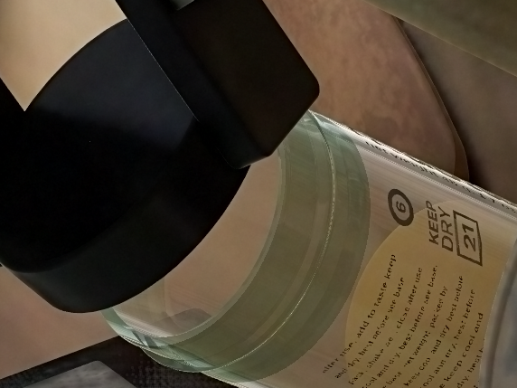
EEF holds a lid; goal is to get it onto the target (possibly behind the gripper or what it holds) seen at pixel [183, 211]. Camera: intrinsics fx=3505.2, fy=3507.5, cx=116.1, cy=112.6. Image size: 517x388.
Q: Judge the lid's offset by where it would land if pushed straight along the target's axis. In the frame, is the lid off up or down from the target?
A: up
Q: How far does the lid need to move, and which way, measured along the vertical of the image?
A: 2.7 mm toward the bottom
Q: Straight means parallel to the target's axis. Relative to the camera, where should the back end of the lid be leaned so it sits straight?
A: Toward the camera
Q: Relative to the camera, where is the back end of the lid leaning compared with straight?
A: Away from the camera
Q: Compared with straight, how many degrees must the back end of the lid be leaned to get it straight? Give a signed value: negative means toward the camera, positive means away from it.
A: -9°
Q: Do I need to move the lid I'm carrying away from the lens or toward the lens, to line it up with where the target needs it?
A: I need to move it toward the lens.
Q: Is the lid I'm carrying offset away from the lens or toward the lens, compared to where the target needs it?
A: It's offset away from the lens.
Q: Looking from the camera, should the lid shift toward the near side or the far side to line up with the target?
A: Near side
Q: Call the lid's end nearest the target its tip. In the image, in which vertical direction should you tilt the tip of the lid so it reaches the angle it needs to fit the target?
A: Up
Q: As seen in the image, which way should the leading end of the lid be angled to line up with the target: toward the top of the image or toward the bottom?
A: top
